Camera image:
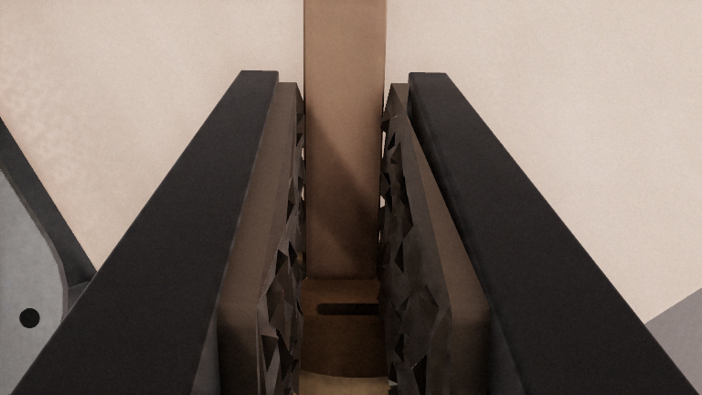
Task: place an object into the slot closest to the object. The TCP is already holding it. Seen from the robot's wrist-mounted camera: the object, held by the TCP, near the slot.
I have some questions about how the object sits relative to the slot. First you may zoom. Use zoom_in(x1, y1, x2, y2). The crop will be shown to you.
zoom_in(170, 0, 560, 390)
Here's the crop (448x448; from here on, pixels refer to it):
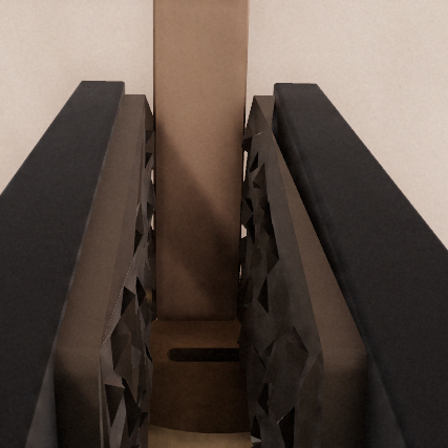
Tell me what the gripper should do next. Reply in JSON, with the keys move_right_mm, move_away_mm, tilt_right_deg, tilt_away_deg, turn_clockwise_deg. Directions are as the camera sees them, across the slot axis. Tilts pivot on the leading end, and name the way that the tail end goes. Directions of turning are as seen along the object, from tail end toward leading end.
{"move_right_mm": 1.8, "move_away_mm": -2.0, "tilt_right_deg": 0, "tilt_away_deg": -1, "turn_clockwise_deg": 1}
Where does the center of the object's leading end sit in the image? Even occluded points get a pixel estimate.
(196, 319)
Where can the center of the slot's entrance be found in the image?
(213, 354)
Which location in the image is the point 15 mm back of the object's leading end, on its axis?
(198, 176)
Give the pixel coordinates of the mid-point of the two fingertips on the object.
(197, 215)
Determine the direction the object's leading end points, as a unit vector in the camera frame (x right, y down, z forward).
[-0.02, 0.94, 0.35]
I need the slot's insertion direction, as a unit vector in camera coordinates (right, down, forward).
[-0.02, 0.93, 0.37]
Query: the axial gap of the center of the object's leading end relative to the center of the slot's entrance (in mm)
2.8
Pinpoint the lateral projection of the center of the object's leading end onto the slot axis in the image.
(213, 330)
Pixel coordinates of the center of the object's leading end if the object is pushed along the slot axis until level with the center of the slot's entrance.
(195, 344)
